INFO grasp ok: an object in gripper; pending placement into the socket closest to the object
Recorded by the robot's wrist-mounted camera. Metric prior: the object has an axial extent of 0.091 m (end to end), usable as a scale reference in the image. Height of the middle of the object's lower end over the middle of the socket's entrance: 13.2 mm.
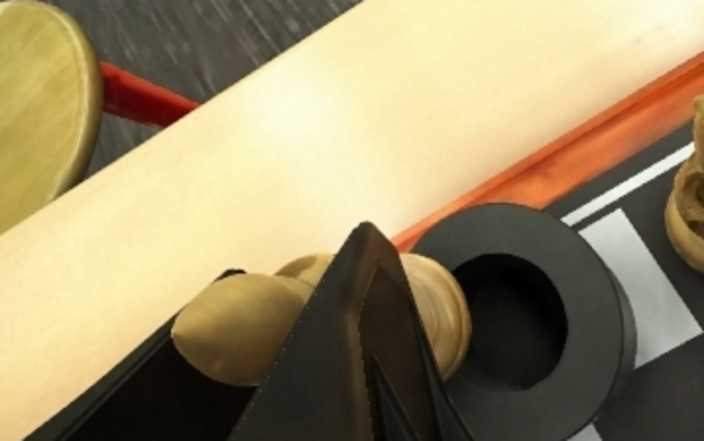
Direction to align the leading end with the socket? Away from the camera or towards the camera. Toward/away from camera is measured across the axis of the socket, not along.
Towards

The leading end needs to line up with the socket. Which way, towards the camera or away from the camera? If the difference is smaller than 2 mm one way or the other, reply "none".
Towards

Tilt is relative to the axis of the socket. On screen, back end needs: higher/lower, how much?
Higher, 4°

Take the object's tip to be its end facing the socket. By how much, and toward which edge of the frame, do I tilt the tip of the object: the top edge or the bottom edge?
4° toward the bottom edge

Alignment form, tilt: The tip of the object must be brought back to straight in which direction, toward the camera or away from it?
The tip must be brought back 2° toward the camera.

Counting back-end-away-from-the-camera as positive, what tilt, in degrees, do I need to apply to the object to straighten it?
2 degrees

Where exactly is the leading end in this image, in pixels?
[407, 321]

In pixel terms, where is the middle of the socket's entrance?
[498, 320]

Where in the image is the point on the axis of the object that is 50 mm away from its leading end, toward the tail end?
[314, 330]

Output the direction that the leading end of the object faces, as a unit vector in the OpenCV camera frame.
[0.35, 0.29, 0.89]

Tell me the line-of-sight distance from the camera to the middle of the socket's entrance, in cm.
18.3 cm

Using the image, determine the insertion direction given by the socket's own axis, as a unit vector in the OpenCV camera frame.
[0.37, 0.35, 0.86]

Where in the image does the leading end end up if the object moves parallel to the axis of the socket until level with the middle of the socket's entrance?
[424, 323]
